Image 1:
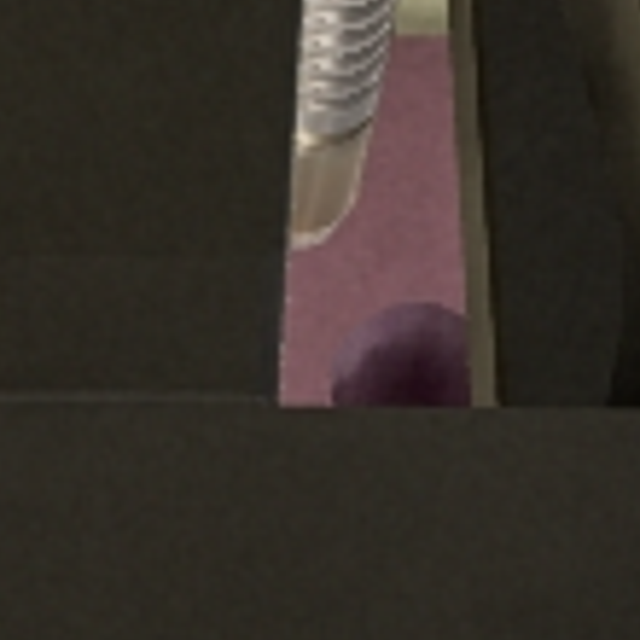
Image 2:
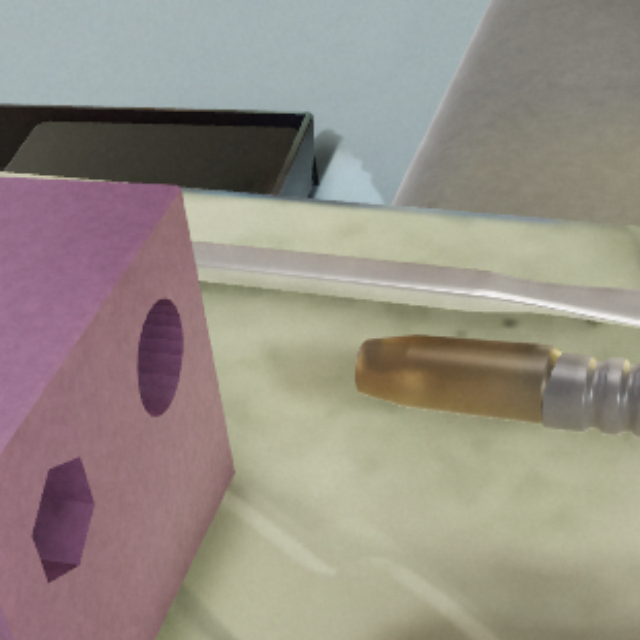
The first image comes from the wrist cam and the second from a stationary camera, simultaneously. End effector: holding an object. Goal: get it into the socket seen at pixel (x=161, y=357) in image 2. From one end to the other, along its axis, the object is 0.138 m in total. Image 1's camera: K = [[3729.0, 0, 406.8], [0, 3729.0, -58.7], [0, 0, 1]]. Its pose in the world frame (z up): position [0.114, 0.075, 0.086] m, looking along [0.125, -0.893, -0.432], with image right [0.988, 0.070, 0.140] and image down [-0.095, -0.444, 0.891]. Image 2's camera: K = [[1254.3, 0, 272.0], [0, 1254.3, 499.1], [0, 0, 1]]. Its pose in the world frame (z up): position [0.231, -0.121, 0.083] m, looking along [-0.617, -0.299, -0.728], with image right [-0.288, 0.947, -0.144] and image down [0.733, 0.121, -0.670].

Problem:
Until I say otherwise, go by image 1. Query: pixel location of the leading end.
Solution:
[296, 209]
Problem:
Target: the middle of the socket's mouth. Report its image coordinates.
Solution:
[414, 380]
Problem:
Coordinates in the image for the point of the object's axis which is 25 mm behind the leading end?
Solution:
[319, 54]
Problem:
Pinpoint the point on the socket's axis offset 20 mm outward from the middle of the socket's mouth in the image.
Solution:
[436, 277]
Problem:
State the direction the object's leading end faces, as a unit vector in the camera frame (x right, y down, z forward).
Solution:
[-0.08, 0.44, 0.90]
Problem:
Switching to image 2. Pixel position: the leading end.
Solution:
[360, 366]
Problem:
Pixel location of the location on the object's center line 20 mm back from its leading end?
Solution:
[551, 383]
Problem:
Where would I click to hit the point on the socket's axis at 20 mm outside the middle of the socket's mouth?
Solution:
[349, 375]
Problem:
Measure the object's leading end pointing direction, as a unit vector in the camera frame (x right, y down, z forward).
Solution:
[-0.94, -0.12, 0.31]
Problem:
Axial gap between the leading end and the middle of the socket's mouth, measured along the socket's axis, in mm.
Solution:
18.4 mm
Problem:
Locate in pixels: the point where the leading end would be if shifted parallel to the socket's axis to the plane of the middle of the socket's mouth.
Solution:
[199, 351]
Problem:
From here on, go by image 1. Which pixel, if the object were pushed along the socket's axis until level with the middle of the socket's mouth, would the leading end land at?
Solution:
[285, 308]
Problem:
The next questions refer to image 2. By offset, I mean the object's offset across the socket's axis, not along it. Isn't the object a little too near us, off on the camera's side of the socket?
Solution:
No
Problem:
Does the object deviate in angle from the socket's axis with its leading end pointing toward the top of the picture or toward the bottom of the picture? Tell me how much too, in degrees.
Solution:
0°
